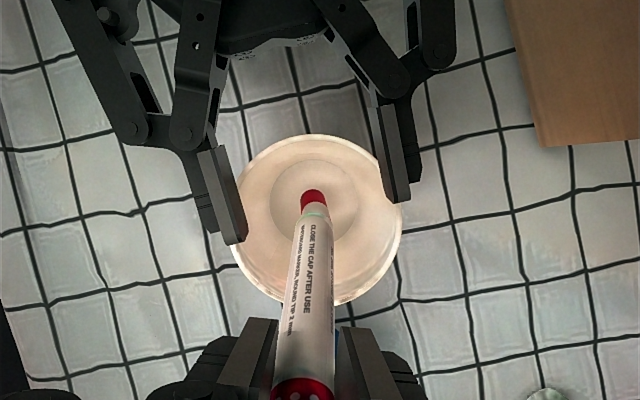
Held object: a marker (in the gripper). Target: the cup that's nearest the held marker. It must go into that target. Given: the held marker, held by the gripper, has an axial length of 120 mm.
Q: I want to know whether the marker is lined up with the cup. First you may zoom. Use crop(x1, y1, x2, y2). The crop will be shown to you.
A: crop(120, 0, 500, 380)
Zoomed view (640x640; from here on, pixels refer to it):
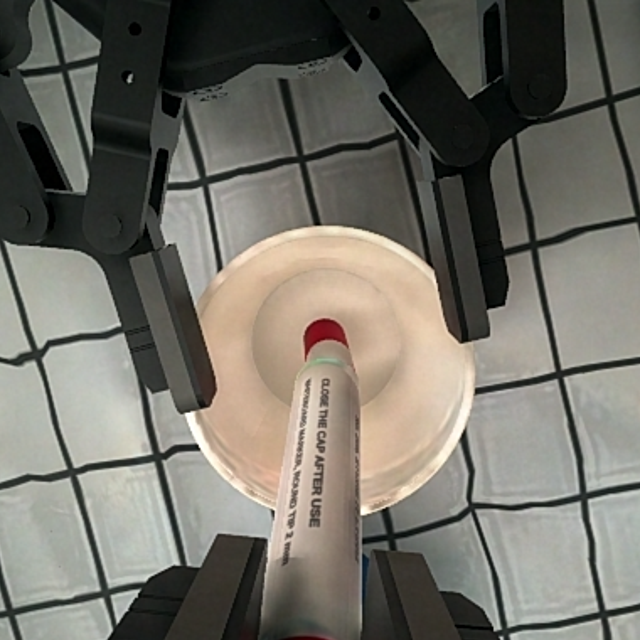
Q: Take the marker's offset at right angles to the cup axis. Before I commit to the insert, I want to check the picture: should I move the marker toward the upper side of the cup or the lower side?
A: Move it toward the lower side in the picture.
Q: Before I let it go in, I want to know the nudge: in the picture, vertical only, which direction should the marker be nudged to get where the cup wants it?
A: Down
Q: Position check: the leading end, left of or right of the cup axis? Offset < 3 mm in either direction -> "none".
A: none
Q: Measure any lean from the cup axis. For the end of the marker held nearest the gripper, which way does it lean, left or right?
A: left
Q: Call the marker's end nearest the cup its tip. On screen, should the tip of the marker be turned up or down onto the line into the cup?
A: down
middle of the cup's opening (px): (328, 376)
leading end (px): (329, 359)
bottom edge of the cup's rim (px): (328, 511)
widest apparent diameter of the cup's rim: 276 px
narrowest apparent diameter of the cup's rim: 270 px
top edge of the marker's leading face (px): (329, 338)
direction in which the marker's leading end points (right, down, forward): [0.03, -0.43, 0.90]
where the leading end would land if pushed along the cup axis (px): (329, 357)
